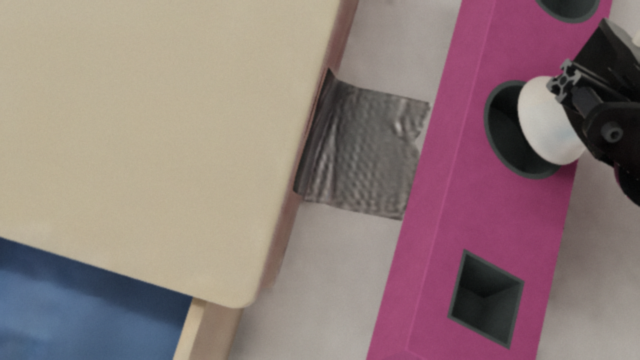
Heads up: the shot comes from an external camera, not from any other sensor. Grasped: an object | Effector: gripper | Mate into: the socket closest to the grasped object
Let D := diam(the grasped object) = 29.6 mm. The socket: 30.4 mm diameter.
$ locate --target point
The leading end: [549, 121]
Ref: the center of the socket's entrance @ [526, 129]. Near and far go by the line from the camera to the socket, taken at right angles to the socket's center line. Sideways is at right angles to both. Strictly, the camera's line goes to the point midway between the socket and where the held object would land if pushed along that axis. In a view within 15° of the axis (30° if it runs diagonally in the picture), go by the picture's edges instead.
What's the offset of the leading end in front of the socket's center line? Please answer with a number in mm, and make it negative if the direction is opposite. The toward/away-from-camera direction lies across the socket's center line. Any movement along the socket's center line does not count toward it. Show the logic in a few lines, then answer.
Leading end at [549, 121], socket at [526, 129]
Gap along the axis ≈ 8.0 mm
Pushed straight in, it lands at [534, 129]
Its miss has a component of 7.4 px away from the viewer
Scale that way ≈ 2.26 px/mm
Offset = 7.4 / 2.26 = 3.3 mm
So: -3.3

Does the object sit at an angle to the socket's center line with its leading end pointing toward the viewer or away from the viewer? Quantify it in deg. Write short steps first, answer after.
Leading end at [549, 121]
10 mm back along its center line: [572, 111]
If it were straight, that would be at [569, 111]
The difference has a component of 2.6 px away from the viewer
At about 2.27 px/mm, that's 2.6 / 2.27 = 1.1 mm
Its back end leans asin(1.1 / 10) = 6° that way, so its leading end points toward the viewer
So: 6° toward

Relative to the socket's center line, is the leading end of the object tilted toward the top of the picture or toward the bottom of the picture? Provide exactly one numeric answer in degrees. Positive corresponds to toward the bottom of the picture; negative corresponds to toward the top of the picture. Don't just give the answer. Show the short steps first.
Leading end at [549, 121]
10 mm back along its center line: [572, 111]
If it were straight, that would be at [569, 111]
The difference has a component of 1.8 px toward the bottom of the picture
At about 3.15 px/mm, that's 1.8 / 3.15 = 0.6 mm
Its back end leans asin(0.6 / 10) = 3° that way, so its leading end points toward the top of the picture
So: -3

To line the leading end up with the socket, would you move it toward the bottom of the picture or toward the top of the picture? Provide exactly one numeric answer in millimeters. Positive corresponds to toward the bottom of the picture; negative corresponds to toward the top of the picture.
-1.3
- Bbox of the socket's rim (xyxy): [488, 85, 563, 174]
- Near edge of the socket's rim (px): [495, 145]
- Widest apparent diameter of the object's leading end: 92 px
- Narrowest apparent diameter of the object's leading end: 59 px
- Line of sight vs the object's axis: 51°
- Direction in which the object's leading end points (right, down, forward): [-0.61, 0.29, 0.74]
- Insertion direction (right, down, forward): [-0.51, 0.30, 0.81]
